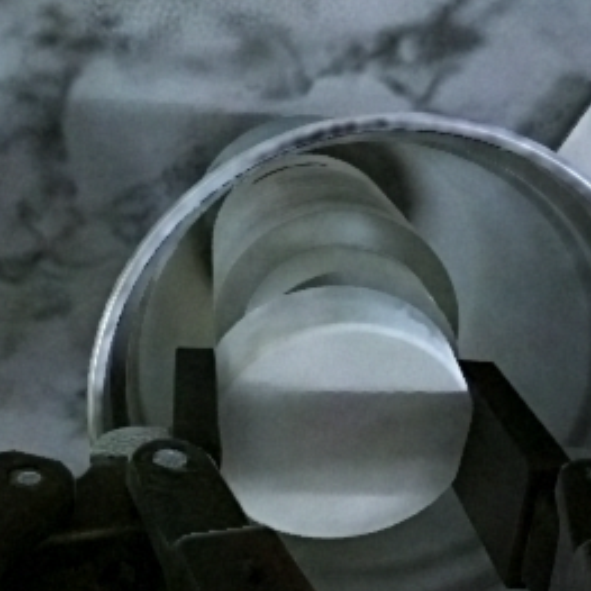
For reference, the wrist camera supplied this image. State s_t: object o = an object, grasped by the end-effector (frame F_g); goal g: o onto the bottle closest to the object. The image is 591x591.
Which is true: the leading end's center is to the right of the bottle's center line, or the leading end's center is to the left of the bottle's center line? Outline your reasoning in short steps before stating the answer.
Leading end at (327, 395), bottle at (350, 372)
Gap along the axis ≈ 6.0 mm
Pushed straight on, it lands at (323, 381)
Its miss has a component of 28.6 px left
Scale that way ≈ 5.32 px/mm
Offset = 28.6 / 5.32 = 5.4 mm
=> left

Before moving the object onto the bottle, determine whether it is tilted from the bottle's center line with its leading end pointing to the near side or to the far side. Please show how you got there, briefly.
If it were straight, the object would be seen about 26° from end-on
It's seen about 38° from end-on
Its tail end leans 38 - 26 = 12° to the far side, so its leading end points to the near side
=> near side
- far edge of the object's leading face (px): (359, 487)
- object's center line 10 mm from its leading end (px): (336, 429)
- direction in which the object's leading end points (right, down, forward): [0.01, -0.46, 0.89]
